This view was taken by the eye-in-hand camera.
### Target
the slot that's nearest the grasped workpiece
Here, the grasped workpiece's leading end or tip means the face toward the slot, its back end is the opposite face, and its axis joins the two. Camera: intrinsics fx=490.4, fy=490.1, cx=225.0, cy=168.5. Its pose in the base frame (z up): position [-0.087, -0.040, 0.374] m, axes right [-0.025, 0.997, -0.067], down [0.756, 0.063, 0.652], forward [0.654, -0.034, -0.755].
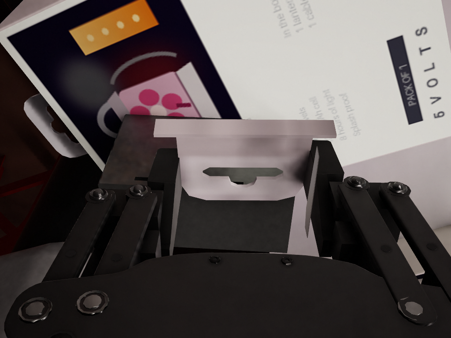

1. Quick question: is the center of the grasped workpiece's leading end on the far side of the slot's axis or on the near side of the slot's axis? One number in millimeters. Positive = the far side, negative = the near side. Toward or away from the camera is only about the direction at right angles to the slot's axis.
-16.6
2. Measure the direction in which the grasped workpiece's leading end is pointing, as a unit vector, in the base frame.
[0.99, 0.01, -0.13]
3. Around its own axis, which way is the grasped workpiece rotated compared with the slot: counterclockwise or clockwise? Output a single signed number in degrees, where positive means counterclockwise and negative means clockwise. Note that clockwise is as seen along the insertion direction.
3
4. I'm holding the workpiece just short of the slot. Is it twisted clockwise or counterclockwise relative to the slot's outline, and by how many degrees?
Counterclockwise, 3 degrees.
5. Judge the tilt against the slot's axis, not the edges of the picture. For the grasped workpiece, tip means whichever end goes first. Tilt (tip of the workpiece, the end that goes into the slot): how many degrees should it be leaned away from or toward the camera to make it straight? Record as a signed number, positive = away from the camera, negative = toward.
-7°
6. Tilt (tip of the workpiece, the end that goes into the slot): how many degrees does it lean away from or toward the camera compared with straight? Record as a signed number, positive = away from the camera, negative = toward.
7°
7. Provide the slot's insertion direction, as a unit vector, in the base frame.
[1.00, 0.02, 0.00]
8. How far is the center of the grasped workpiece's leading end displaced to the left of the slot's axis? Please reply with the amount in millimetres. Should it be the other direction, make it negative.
-18.7
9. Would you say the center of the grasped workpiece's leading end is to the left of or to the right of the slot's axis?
Right
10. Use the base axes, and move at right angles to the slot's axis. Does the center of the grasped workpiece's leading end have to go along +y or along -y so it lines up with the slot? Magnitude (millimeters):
-y, 20.1 mm
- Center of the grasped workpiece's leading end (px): (241, 198)
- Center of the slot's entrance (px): (188, 181)
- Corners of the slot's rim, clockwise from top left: (135, 176), (243, 182), (243, 185), (134, 180)
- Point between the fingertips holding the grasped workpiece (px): (242, 169)
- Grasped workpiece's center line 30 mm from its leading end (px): (244, 134)
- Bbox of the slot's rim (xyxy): [134, 176, 243, 185]
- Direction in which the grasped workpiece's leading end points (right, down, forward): [0.00, 0.67, 0.74]
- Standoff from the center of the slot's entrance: 6.8 mm
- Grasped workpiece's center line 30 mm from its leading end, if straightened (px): (244, 126)
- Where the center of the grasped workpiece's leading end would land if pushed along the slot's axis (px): (241, 212)
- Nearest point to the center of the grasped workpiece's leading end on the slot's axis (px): (188, 167)
